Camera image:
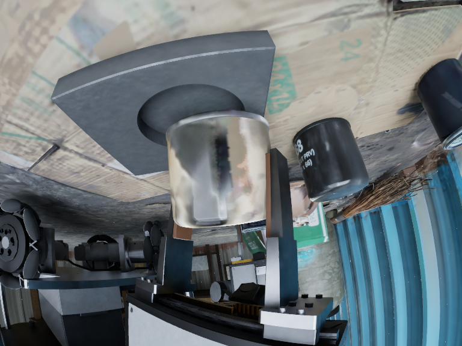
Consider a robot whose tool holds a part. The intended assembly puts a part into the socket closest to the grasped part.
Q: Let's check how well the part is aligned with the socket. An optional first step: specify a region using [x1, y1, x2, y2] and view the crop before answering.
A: [100, 60, 340, 300]
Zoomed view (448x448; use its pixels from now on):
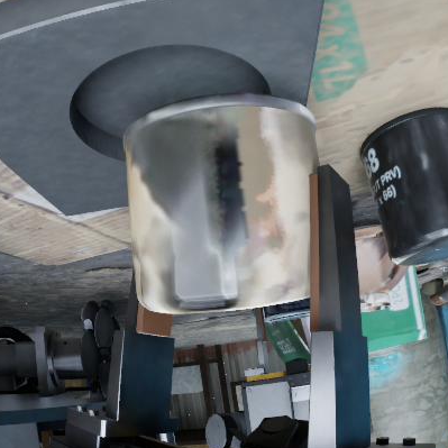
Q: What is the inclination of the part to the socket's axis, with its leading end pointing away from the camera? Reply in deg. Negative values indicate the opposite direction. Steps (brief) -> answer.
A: If it were straight, the part would be seen about 58° from end-on
It's seen about 70° from end-on
Its back end leans 70 - 58 = 12° away from the camera, so its leading end points towards the camera
Answer: -12
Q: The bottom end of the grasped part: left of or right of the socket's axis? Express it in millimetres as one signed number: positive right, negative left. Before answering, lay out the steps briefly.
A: Leading end at [219, 130], socket at [171, 116]
Gap along the axis ≈ 6.7 mm
Pushed straight in, it lands at [216, 115]
Its miss has a component of 45.4 px right
Scale that way ≈ 2.78 px/mm
Offset = 45.4 / 2.78 = 16.3 mm
Answer: 16.3
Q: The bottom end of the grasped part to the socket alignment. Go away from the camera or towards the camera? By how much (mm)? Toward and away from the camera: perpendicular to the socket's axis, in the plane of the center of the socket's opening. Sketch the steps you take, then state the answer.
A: Leading end at [219, 130], socket at [171, 116]
Gap along the axis ≈ 6.7 mm
Pushed straight in, it lands at [216, 115]
Its miss has a component of 4.0 px away from the camera
Scale that way ≈ 1.57 px/mm
Offset = 4.0 / 1.57 = 2.5 mm
Answer: towards, 2.5 mm
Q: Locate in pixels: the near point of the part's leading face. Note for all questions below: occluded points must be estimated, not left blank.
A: [220, 89]
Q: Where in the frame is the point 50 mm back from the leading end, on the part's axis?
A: [234, 272]
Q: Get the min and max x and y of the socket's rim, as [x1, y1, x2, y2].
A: [69, 44, 271, 165]
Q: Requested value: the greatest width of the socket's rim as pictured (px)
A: 203 px
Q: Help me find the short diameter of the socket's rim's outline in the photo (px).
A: 119 px
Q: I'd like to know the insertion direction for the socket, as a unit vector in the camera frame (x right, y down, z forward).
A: [-0.15, -0.93, 0.35]
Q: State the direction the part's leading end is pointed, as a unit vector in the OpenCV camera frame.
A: [-0.11, -0.98, 0.15]
